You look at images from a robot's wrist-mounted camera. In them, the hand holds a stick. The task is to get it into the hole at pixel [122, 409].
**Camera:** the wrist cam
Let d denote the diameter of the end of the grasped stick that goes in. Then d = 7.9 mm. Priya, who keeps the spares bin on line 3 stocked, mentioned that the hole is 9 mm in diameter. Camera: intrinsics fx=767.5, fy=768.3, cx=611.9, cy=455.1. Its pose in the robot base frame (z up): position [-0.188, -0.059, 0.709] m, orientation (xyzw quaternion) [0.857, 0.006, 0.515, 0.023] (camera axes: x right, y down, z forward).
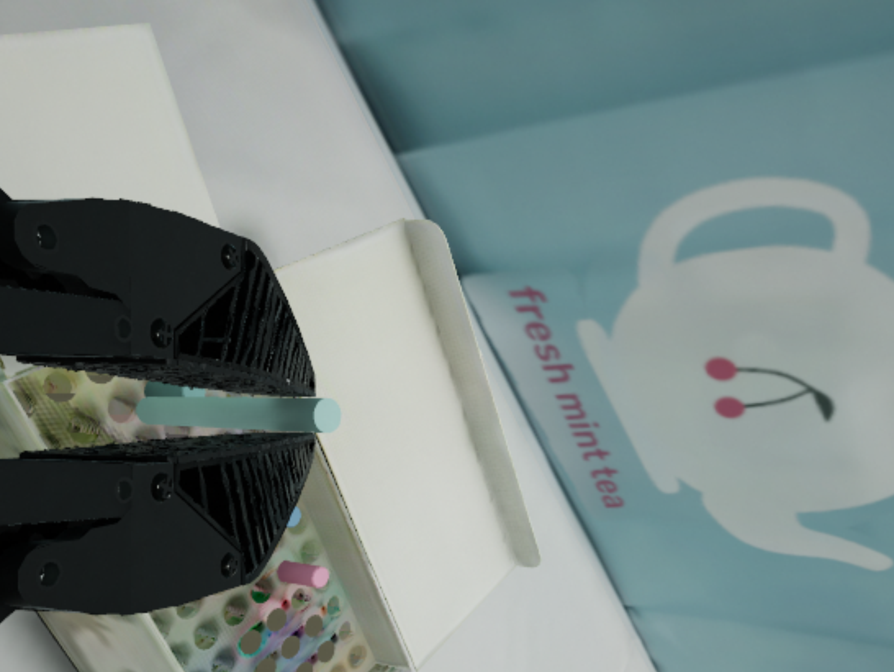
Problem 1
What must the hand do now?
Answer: Shift the stick 7.3 mm away from the camera. Then slide it straight in.

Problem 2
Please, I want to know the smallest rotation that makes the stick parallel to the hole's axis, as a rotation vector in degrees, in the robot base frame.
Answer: [0, -1, 0]

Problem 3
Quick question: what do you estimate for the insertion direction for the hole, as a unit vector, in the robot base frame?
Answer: [0.00, 0.00, -1.00]

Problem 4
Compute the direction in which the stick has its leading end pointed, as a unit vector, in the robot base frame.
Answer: [-0.02, 0.00, -1.00]
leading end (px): x=149, y=410
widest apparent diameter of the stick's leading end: 28 px
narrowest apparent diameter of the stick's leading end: 27 px
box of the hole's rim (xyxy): [107, 395, 137, 423]
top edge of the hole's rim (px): x=122, y=394
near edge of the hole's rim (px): x=107, y=409
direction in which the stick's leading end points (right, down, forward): [-0.89, -0.04, 0.45]
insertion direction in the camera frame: [-0.88, -0.04, 0.47]
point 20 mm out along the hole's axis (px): x=162, y=410
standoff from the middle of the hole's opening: 25.7 mm
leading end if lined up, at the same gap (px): x=173, y=410
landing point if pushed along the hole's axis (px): x=97, y=409
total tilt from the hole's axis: 1°
